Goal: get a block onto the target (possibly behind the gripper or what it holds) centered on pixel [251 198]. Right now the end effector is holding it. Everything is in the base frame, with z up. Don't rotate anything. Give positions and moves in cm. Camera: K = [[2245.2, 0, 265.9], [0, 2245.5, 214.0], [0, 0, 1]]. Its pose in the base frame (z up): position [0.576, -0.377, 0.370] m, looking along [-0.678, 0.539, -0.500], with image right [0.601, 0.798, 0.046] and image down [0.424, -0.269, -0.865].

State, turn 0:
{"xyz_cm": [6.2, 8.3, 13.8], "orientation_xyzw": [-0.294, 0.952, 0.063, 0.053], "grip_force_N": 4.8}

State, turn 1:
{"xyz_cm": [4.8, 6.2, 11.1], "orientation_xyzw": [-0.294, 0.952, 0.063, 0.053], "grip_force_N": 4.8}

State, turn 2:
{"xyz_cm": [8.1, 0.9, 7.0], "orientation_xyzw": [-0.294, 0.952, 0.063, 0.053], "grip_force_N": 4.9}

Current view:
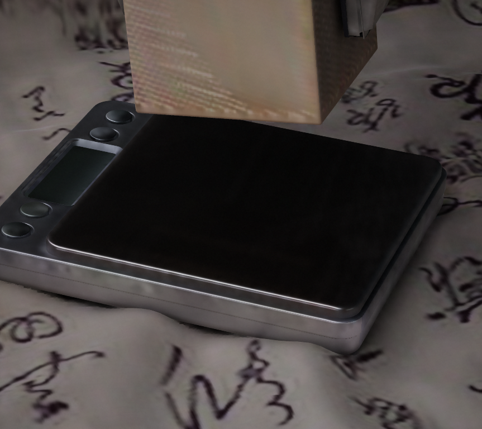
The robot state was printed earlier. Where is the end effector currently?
[8.1, 0.9, 7.0]

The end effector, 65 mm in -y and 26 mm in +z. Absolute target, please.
[8.1, -5.6, 9.6]
